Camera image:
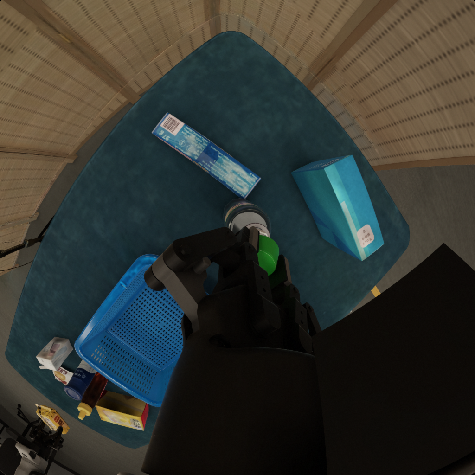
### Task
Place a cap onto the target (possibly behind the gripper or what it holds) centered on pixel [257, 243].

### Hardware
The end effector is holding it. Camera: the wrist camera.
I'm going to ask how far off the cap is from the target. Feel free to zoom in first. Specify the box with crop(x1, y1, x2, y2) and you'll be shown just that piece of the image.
crop(190, 200, 290, 300)
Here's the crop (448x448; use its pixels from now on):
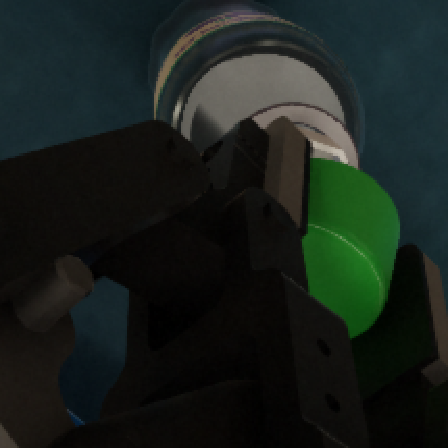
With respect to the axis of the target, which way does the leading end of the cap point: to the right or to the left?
Right
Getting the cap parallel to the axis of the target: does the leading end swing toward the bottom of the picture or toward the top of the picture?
Down
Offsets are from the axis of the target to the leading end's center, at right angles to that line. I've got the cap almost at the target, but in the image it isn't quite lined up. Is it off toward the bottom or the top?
top
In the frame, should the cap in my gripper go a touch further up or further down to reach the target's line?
down
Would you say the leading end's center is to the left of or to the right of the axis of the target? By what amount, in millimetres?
2 mm left
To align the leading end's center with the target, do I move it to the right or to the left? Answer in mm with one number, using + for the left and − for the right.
-2
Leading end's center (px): [320, 223]
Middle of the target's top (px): [304, 193]
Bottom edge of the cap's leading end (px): [323, 283]
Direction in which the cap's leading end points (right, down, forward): [0.26, -0.57, 0.78]
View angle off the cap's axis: 40 deg
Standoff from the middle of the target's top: 32 mm
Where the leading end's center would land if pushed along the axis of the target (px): [295, 183]
